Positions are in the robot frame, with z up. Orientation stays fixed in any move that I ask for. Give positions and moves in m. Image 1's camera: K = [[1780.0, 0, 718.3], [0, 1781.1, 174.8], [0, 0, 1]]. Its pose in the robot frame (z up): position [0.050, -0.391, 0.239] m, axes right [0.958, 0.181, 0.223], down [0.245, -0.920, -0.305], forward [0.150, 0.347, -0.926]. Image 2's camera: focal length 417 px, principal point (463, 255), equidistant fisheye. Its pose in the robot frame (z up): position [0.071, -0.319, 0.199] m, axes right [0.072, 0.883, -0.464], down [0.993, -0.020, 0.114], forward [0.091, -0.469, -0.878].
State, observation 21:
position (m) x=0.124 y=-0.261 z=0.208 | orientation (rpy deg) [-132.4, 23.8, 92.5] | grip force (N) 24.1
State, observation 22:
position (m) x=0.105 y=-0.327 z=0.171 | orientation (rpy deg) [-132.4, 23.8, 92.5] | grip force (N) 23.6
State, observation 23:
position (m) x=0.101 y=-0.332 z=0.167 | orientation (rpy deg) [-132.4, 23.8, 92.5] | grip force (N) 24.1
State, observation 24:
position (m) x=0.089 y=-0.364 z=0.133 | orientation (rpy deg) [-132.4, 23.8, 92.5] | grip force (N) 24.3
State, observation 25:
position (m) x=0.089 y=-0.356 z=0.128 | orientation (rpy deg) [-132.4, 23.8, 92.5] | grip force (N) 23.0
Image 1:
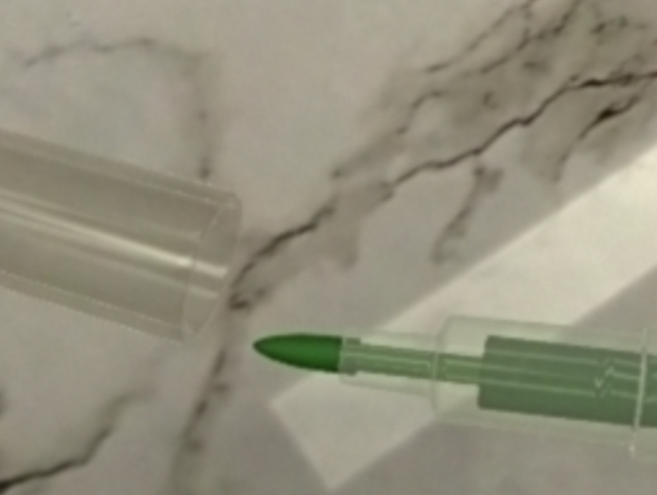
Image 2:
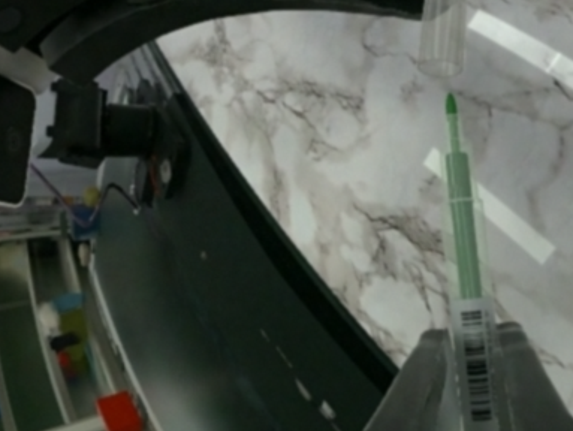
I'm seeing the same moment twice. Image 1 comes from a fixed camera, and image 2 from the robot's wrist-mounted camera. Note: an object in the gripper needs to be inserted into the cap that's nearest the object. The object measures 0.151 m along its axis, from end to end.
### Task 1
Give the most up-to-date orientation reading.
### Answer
[-132.4, 23.8, 92.5]

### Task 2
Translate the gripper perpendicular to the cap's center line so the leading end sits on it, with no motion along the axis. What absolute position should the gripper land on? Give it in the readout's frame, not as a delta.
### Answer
x=0.088 y=-0.354 z=0.137

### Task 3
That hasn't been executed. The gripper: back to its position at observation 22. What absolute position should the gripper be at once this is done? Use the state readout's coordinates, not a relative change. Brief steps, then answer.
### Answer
Now at x=0.089 y=-0.356 z=0.128
Move by x=0.016 y=0.029 z=0.043
x: 0.089 + 0.016 = 0.105
y: -0.356 + 0.029 = -0.327
z: 0.128 + 0.043 = 0.171
Final answer: x=0.105 y=-0.327 z=0.171
